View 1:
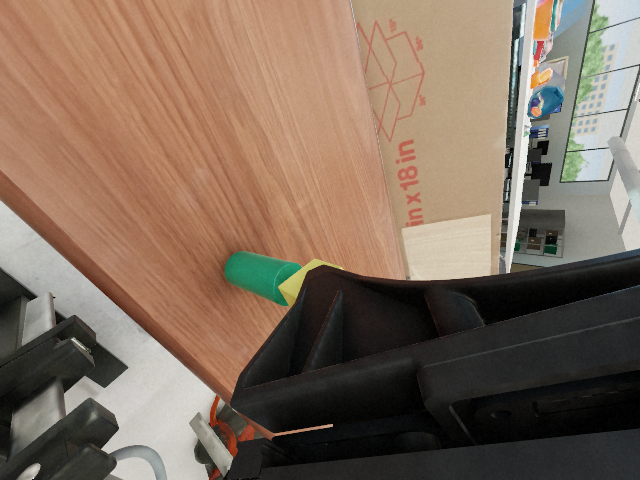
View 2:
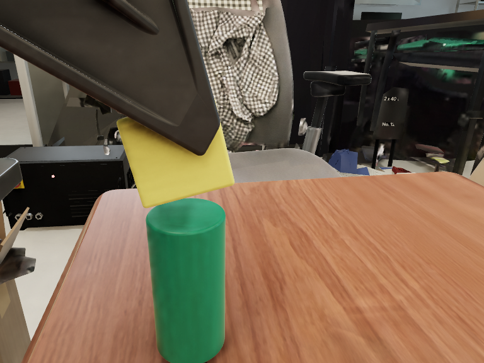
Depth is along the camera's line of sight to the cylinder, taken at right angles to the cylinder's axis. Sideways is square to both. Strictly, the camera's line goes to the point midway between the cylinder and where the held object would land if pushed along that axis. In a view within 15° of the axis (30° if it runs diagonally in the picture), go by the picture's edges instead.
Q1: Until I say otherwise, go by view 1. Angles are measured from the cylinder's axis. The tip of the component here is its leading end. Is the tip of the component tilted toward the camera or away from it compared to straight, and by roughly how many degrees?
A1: Away from the camera, 14.7°
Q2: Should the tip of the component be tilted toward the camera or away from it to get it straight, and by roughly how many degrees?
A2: Toward the camera, 14.7°
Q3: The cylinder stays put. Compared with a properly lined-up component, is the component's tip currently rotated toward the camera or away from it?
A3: The tip is rotated 14.7° away from the camera.
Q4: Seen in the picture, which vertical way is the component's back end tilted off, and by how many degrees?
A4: Down, 5.7°
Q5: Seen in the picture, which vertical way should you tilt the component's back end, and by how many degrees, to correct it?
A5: Up, 5.7°
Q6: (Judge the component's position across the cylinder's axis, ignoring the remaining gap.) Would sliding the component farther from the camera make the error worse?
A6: Yes
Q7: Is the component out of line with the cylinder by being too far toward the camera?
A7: No
